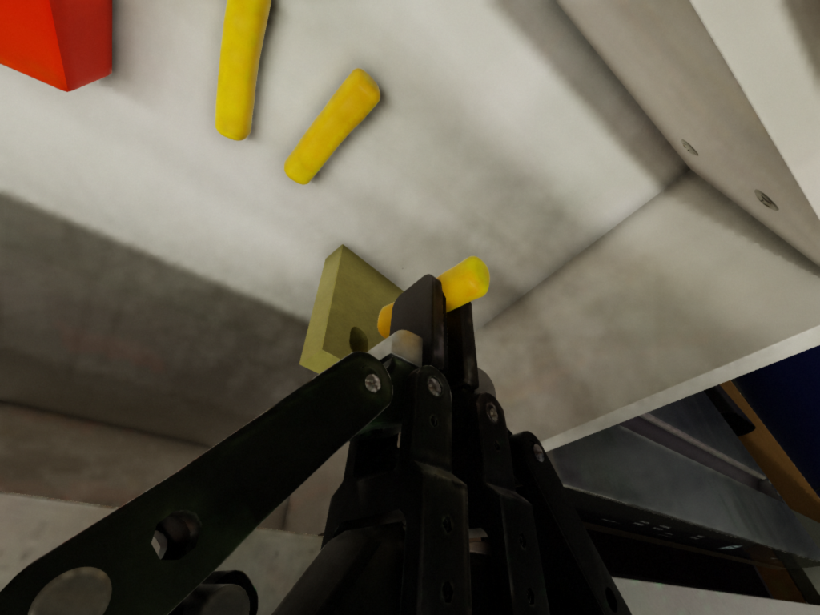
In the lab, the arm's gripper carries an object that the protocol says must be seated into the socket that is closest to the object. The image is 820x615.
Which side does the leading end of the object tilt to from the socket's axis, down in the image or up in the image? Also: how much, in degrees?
Up, 3°

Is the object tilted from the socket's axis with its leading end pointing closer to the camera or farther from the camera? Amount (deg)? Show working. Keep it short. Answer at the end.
If it were straight, the object would be seen about 56° from end-on
It's seen about 43° from end-on
Its back end leans 56 - 43 = 13° closer to the camera, so its leading end points farther from the camera
So: Farther, 13°

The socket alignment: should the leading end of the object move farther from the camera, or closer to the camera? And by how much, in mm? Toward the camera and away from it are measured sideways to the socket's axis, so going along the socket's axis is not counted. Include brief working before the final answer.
Leading end at [383, 325], socket at [358, 342]
Gap along the axis ≈ 23.9 mm
Pushed straight in, it lands at [346, 348]
Its miss has a component of 13.2 px closer to the camera
Scale that way ≈ 1.4 px/mm
Offset = 13.2 / 1.4 = 9.4 mm
So: Farther, 9.4 mm

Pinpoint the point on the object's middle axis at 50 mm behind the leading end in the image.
[476, 276]

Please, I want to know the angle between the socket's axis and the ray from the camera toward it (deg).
51°

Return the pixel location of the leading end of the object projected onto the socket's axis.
[394, 320]

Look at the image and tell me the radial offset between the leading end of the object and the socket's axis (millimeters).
9.5 mm
